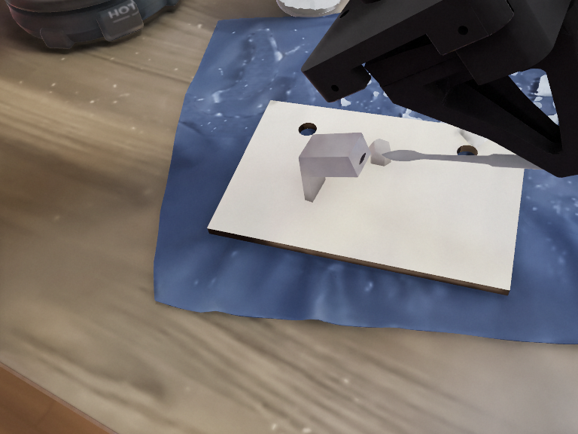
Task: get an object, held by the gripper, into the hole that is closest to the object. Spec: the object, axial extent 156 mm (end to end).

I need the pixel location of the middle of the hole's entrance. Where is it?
[362, 158]
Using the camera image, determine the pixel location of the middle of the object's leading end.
[381, 154]
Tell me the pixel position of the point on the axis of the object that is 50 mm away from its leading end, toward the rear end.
[492, 160]
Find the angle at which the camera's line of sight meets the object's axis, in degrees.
64°
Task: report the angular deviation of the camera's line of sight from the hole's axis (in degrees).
60°
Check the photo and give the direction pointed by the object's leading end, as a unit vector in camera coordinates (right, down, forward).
[-0.82, -0.12, 0.57]
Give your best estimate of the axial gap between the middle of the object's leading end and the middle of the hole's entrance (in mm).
10 mm
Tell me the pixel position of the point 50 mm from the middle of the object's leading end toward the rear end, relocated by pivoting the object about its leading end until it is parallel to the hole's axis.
[491, 152]
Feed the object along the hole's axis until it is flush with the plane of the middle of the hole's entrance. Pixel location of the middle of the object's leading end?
[363, 154]
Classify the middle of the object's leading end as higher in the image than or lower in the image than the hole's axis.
Higher
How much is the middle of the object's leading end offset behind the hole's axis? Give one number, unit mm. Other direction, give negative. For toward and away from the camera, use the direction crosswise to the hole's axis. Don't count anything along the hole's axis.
+1
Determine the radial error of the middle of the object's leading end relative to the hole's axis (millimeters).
2 mm
